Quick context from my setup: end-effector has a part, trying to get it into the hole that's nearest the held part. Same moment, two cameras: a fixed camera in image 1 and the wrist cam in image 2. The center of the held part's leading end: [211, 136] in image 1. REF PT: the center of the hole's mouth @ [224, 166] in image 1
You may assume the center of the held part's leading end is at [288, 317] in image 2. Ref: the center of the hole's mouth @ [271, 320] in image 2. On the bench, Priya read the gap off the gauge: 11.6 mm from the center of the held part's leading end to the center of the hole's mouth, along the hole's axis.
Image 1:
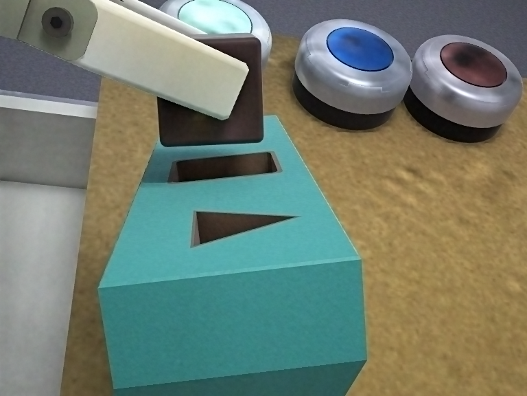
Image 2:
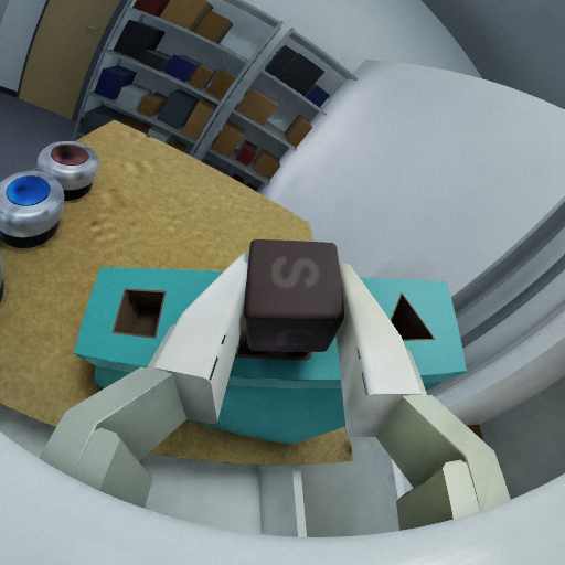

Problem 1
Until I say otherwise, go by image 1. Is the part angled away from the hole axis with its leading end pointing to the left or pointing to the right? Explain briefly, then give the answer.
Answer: Leading end at [211, 136]
30 mm back along its center line: [207, 42]
If it were straight, that would be at [201, 42]
The difference has a component of 5.7 px to the right
At about 3.2 px/mm, that's 5.7 / 3.2 = 1.8 mm
Its rear end leans asin(1.8 / 30) = 3° that way, so its leading end points to the left
So: Left
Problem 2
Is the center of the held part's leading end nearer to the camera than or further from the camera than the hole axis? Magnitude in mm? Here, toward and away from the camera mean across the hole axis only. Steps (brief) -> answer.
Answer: Image 1: leading end at [211, 136], hole at [224, 166]
Image 2: leading end at [288, 317], hole at [271, 320]
Let g be the gap along the axis, d the offset away from image 1's camera, and s the offset to the right in image 1
s ≈ -3.1 mm
In image 1 it looks 9.9 mm out along the axis: 0.98 g + 0.21 d = 9.9
In image 2 it looks 6.9 mm across the axis (right is positive): -1.0 d + 0.03 s = 6.9
Solving: g = 11.6 mm, d = -7.0 mm
So: Nearer, 7.0 mm
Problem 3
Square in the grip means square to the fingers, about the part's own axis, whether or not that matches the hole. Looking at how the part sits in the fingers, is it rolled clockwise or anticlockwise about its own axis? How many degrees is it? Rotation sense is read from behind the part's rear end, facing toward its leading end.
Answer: Anticlockwise, 5 degrees
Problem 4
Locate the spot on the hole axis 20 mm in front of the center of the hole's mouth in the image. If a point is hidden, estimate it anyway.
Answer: [218, 107]
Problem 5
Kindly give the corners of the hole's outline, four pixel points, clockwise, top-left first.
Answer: [176, 161], [270, 151], [278, 172], [171, 183]
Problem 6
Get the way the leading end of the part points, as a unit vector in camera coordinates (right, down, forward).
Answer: [0.03, 0.96, 0.27]
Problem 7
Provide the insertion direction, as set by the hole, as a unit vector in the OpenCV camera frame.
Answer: [0.09, 0.96, 0.26]
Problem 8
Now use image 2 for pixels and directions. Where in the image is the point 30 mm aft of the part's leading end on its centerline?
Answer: [294, 276]
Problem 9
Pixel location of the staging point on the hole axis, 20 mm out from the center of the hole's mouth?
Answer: [272, 301]
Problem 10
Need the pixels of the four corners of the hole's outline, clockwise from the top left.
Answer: [239, 287], [307, 290], [308, 357], [232, 353]
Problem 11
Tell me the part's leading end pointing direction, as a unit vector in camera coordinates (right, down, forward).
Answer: [-0.05, 0.56, 0.83]
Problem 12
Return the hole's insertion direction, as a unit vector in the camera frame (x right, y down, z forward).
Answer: [-0.04, 0.51, 0.86]
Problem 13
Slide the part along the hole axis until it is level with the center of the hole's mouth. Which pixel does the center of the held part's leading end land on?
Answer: [286, 327]
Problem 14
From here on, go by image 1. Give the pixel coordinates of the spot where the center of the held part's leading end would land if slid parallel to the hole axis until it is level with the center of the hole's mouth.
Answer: [215, 171]
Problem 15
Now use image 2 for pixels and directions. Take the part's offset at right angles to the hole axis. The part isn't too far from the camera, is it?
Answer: No, it isn't.
